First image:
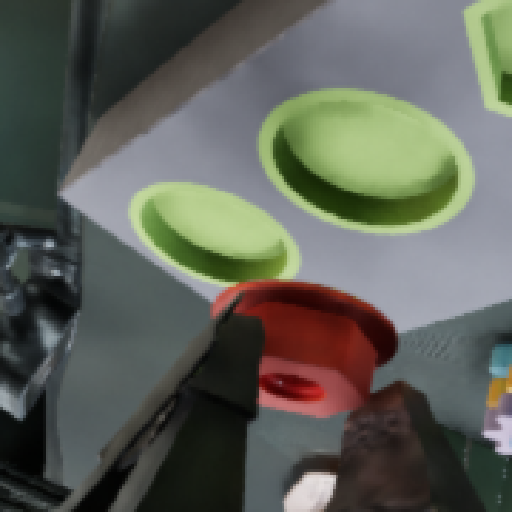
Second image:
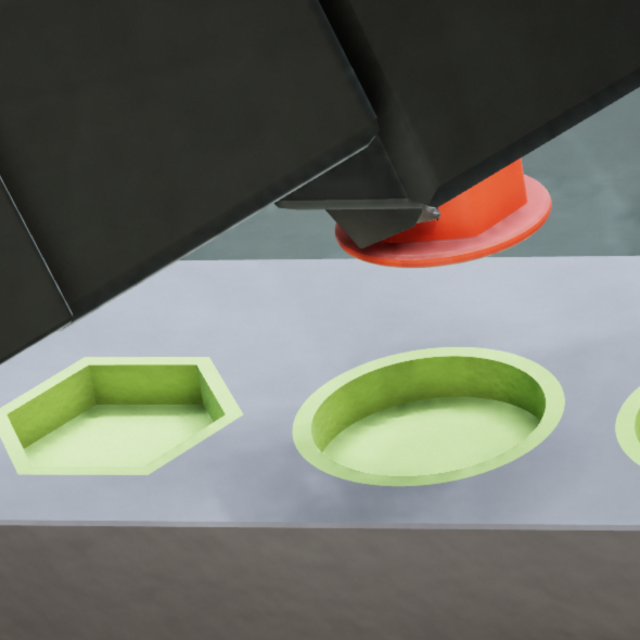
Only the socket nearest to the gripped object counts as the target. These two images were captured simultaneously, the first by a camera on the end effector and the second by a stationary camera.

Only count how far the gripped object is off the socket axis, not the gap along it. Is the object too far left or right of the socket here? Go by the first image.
left
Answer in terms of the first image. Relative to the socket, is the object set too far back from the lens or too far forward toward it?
Too far back from the lens, 6.5 mm.
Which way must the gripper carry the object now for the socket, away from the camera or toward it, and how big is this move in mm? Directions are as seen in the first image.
Toward the camera, 6.5 mm.
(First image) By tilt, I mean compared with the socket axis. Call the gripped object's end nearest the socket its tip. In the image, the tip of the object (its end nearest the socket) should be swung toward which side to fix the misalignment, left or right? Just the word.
right
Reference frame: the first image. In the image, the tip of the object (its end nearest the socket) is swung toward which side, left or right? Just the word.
left
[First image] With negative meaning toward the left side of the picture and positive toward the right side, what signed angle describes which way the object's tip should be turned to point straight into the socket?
+4°
